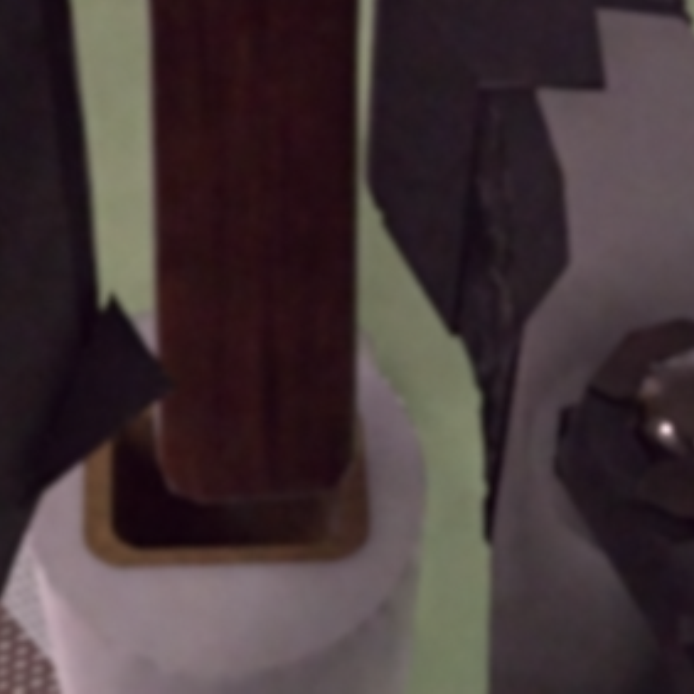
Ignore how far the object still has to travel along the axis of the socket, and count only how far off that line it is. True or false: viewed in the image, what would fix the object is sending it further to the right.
False
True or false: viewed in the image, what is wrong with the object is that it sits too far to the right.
True
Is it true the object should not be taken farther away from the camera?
No
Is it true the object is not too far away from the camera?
Yes
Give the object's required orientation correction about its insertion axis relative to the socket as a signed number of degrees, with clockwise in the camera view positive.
3°
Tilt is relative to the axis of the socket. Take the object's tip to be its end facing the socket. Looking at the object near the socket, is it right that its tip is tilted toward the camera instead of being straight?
Yes
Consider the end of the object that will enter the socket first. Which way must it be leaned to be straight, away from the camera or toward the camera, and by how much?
Away from the camera, 8°
